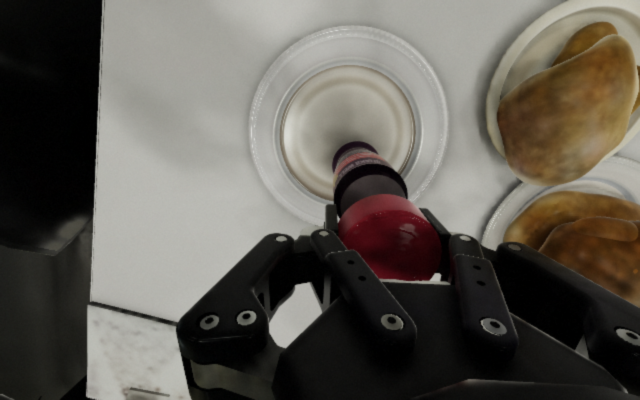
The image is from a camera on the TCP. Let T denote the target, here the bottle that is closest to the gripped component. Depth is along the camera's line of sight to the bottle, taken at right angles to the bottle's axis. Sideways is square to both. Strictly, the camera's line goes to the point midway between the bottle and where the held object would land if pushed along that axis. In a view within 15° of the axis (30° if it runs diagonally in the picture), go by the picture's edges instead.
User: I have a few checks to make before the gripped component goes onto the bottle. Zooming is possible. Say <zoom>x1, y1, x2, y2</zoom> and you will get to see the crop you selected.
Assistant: <zoom>300, 140, 460, 300</zoom>
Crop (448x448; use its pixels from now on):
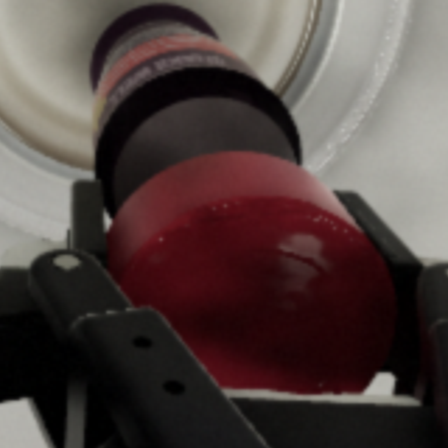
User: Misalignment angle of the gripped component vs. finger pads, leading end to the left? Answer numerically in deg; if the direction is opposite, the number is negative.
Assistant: 0
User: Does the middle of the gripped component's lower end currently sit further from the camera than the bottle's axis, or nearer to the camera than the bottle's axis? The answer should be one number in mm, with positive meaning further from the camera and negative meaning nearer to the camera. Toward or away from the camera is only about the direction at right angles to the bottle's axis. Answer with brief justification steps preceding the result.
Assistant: Leading end at (225,269), bottle at (204,185)
Gap along the axis ≈ 30.5 mm
Pushed straight on, it lands at (201,205)
Its miss has a component of 17.2 px further from the camera
Scale that way ≈ 3.93 px/mm
Offset = 17.2 / 3.93 = 4.4 mm
Final answer: +4.4
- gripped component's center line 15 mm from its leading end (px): (242,311)
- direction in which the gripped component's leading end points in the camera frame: [0.02, -0.37, 0.93]
